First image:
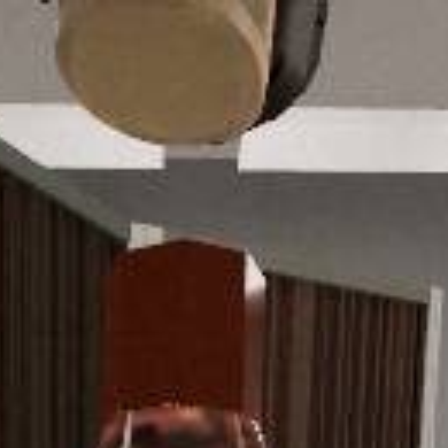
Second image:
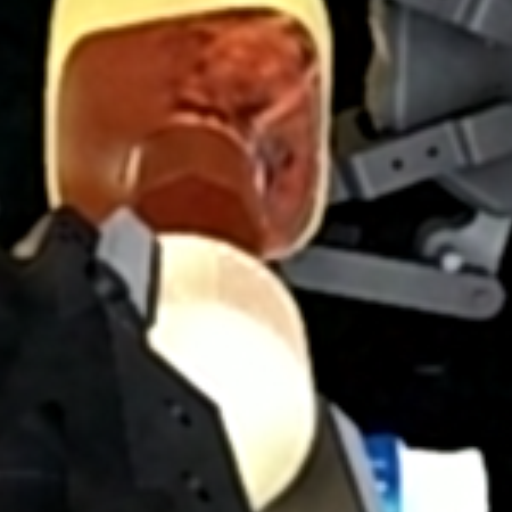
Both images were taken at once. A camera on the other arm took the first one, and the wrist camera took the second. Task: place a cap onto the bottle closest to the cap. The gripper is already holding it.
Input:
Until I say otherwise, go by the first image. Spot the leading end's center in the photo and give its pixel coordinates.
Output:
(161, 85)
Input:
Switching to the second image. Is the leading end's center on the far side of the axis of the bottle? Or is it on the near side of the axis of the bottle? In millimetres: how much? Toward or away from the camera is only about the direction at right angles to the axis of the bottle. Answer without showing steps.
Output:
4.0 mm to the far side
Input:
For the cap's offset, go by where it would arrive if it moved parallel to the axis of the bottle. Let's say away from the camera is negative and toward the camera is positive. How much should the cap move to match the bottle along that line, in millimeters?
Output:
+4.0 mm
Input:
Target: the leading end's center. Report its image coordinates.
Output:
(190, 340)
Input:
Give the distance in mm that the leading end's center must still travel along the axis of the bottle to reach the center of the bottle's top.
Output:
26.7 mm
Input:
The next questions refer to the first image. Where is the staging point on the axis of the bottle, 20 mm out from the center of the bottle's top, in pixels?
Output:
(187, 134)
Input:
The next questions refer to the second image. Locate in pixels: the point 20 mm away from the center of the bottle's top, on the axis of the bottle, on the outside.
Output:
(192, 292)
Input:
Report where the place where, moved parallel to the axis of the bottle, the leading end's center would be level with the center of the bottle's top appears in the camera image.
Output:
(188, 261)
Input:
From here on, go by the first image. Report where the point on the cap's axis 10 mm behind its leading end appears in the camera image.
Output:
(170, 10)
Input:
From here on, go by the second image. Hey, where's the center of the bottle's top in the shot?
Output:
(190, 237)
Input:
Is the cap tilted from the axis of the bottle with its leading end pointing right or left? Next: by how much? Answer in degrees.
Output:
1.0 deg right
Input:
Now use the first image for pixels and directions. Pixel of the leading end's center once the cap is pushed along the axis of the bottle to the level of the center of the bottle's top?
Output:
(157, 280)
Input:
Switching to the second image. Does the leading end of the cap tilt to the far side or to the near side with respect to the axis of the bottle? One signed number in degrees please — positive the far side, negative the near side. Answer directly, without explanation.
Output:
6.7
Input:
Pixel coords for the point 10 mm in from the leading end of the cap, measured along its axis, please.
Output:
(189, 368)
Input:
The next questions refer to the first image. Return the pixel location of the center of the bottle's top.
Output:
(184, 279)
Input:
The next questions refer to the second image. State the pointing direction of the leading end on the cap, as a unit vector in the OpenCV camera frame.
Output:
[0.02, -0.21, 0.98]
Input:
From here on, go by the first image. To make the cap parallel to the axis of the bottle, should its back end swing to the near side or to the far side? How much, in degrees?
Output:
1.0 deg to the near side
